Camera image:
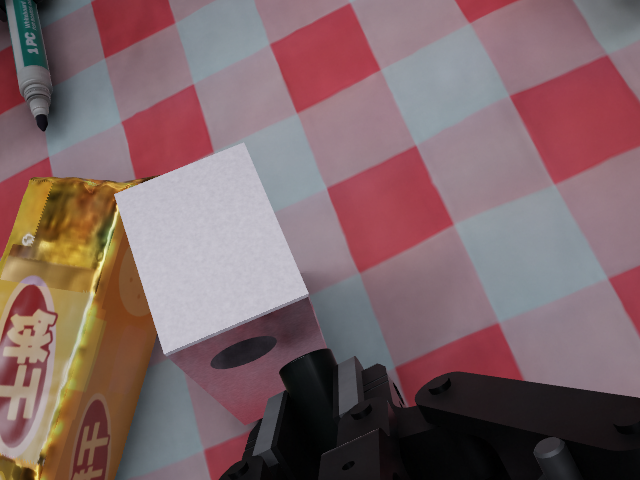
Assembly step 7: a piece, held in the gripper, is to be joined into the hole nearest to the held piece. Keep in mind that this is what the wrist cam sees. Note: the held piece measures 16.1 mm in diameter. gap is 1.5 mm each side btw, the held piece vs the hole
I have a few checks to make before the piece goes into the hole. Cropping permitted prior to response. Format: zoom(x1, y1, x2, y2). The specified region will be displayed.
zoom(140, 200, 420, 480)
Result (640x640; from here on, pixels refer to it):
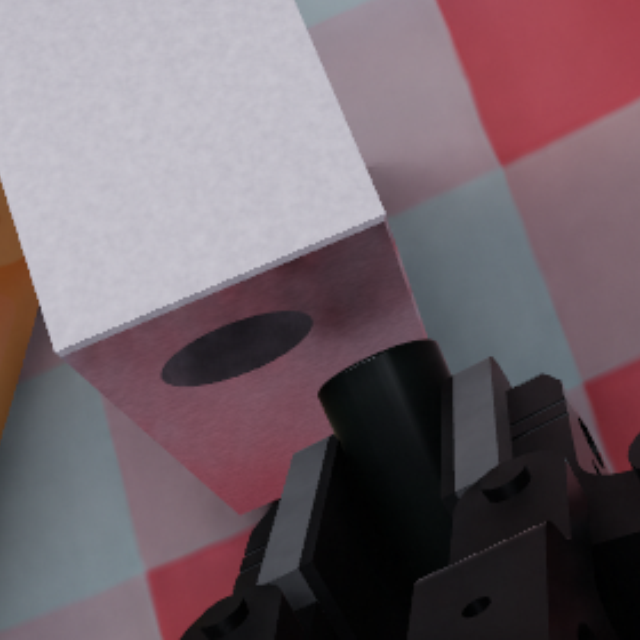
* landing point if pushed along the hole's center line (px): (359, 322)
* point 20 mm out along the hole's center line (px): (295, 506)
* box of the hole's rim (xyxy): [161, 310, 312, 386]
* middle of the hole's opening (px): (237, 349)
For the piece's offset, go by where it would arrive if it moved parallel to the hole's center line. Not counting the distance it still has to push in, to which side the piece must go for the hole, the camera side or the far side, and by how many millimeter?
To the camera side, 7.6 mm.
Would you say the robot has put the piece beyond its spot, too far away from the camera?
Yes
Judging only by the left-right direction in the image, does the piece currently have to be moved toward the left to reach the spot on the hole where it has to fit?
Yes
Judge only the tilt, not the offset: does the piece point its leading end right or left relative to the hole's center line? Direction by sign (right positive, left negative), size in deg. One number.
-1
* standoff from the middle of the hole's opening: 6.2 mm
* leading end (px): (377, 367)
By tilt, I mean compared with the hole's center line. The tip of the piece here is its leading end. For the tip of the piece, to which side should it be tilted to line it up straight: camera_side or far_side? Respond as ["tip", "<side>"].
["tip", "far_side"]
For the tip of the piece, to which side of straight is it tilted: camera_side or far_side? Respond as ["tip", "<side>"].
["tip", "camera_side"]
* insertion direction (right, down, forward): [-0.37, -0.82, 0.42]
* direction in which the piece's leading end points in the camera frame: [-0.40, -0.85, 0.35]
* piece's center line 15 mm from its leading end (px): (426, 480)
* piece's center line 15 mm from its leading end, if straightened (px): (423, 480)
